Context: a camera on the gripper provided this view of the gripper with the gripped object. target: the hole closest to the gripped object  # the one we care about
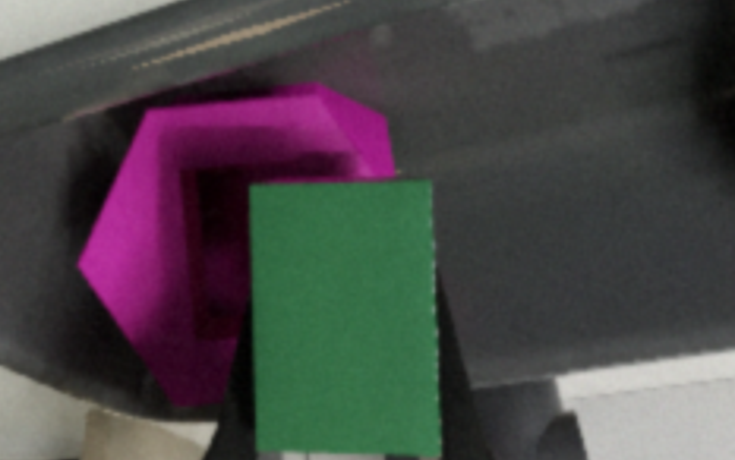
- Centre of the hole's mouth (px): [245, 250]
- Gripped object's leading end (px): [346, 276]
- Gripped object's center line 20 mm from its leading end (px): [344, 295]
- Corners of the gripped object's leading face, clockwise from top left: [276, 178], [411, 175], [418, 377], [282, 375]
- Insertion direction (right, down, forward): [0.08, 0.01, 1.00]
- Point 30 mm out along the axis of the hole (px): [228, 274]
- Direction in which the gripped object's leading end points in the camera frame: [0.13, 0.03, 0.99]
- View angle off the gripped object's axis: 9°
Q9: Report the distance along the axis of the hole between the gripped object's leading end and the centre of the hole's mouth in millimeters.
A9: Can't tell exactly when looking along the axis: about 11 to 28 mm. A look from the side would settle it.
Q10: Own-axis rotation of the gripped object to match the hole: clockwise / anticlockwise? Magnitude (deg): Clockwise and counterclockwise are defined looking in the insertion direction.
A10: 4° anticlockwise
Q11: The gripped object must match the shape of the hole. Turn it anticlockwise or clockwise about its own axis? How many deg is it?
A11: 4° anticlockwise
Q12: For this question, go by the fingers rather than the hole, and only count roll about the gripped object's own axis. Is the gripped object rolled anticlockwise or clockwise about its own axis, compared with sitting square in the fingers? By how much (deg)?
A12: 1° anticlockwise
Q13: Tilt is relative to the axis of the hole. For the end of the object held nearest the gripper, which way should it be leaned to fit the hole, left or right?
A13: right
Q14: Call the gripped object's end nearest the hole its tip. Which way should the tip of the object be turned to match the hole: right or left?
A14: Left
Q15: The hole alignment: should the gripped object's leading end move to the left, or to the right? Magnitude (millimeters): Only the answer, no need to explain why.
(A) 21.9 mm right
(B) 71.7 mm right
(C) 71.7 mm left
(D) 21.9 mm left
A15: D
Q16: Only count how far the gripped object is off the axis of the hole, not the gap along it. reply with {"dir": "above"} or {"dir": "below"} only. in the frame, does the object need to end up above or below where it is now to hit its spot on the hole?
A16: {"dir": "above"}
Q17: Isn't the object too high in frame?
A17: No
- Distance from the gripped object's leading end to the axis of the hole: 21.9 mm
